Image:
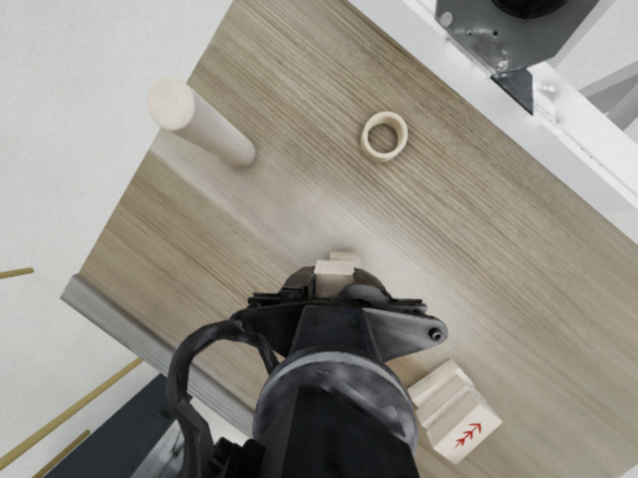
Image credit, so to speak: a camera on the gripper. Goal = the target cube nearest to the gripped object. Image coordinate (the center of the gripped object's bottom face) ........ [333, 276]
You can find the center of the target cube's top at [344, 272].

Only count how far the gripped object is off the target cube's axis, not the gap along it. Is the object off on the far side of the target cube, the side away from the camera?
No

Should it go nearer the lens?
No

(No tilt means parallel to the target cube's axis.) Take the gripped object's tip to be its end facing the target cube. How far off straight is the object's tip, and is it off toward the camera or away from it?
5°, toward the camera

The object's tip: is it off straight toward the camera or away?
Toward, by 5°.

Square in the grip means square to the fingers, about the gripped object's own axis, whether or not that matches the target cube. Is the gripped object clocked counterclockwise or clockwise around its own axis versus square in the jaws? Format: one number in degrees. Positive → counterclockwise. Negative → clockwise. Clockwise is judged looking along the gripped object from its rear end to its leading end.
-1

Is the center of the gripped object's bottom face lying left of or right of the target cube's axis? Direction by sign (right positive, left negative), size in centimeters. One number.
-0.99

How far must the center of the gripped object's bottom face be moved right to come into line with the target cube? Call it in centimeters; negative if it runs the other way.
0.99

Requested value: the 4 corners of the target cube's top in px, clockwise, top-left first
[329, 257], [361, 258], [359, 288], [328, 286]

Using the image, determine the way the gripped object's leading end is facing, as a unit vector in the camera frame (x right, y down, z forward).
[0.08, -0.20, 0.98]

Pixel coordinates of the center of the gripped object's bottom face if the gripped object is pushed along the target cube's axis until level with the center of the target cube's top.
[333, 270]

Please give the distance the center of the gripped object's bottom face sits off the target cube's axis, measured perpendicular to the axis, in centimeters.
1.03 cm
